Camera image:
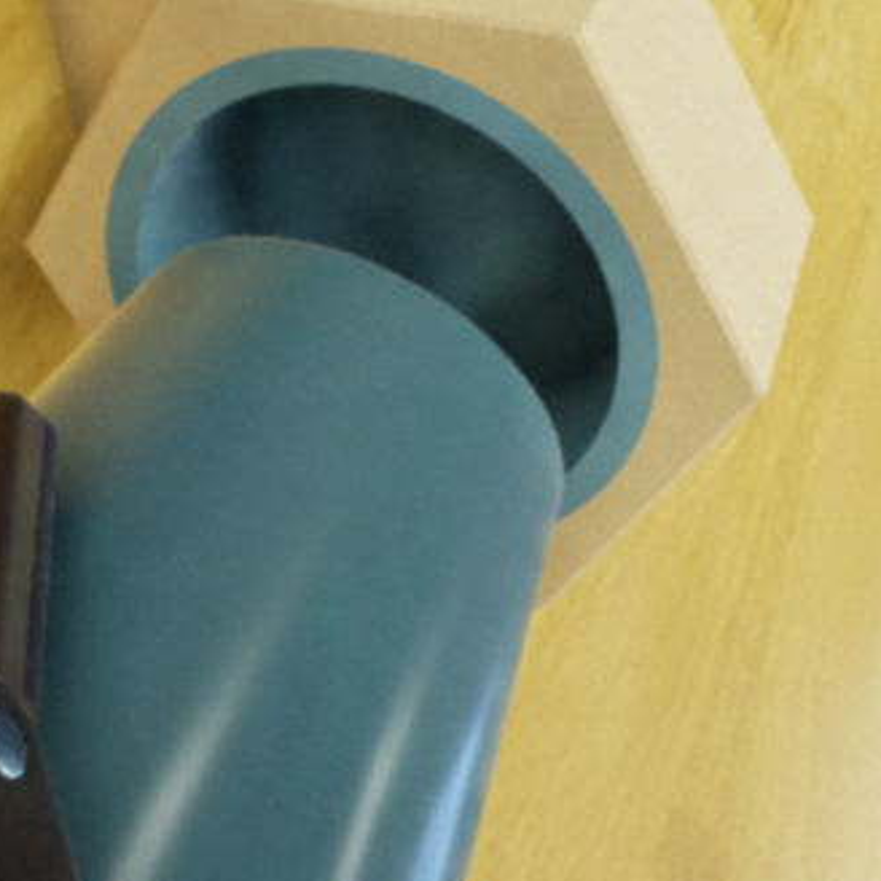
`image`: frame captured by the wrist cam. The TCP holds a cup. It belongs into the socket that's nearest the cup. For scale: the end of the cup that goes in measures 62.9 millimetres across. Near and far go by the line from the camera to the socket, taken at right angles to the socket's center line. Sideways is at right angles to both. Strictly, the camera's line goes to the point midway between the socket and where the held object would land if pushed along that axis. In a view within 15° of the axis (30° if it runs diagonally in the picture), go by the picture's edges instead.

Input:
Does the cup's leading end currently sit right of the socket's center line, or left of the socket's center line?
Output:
right
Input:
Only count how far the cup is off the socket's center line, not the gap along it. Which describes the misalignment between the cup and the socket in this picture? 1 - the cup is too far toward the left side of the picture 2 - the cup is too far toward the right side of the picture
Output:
2
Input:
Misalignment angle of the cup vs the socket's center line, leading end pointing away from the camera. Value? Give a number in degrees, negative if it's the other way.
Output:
-15
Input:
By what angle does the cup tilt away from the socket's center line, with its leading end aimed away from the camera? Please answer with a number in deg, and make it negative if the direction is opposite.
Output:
-15
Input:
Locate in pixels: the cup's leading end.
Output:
(350, 397)
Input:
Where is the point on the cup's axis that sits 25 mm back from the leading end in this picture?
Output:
(255, 565)
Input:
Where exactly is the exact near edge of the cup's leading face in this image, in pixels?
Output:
(428, 282)
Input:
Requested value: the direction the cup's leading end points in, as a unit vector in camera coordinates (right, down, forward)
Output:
[0.41, -0.67, 0.62]
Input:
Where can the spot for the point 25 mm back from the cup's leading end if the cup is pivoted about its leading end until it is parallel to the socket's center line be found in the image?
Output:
(266, 532)
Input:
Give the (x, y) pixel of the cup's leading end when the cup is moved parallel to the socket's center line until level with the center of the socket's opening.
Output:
(391, 331)
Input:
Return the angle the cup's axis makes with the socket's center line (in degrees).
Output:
15
